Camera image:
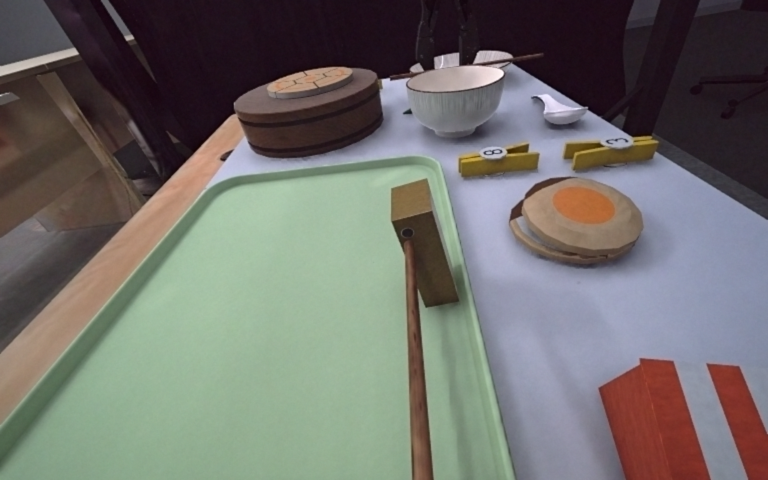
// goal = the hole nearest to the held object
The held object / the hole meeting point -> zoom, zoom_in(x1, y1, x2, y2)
zoom_in(370, 200, 470, 300)
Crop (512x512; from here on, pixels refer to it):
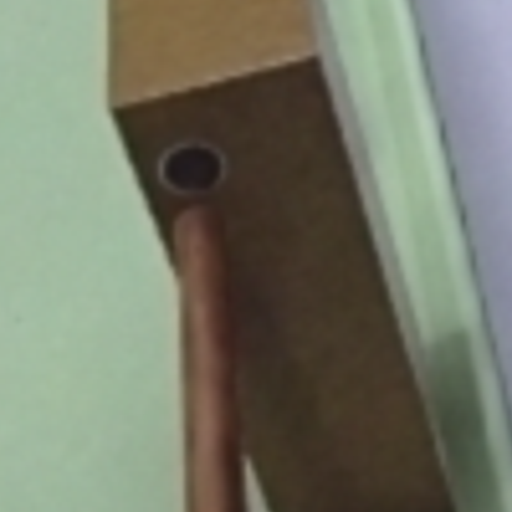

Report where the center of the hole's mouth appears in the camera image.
(192, 169)

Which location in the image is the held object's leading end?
(200, 221)

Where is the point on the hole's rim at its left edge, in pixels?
(163, 170)

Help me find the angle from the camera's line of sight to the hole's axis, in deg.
37.7

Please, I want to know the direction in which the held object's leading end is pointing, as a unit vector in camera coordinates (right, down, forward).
[0.03, -0.57, 0.82]

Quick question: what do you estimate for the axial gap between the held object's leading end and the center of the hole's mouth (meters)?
0.001

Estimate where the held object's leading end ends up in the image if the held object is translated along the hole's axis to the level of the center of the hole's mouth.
(199, 213)

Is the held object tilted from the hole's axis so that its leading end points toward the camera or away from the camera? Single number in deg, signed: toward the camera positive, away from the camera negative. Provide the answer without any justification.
-3.8

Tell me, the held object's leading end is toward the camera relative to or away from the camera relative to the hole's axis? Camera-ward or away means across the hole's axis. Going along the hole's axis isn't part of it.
away
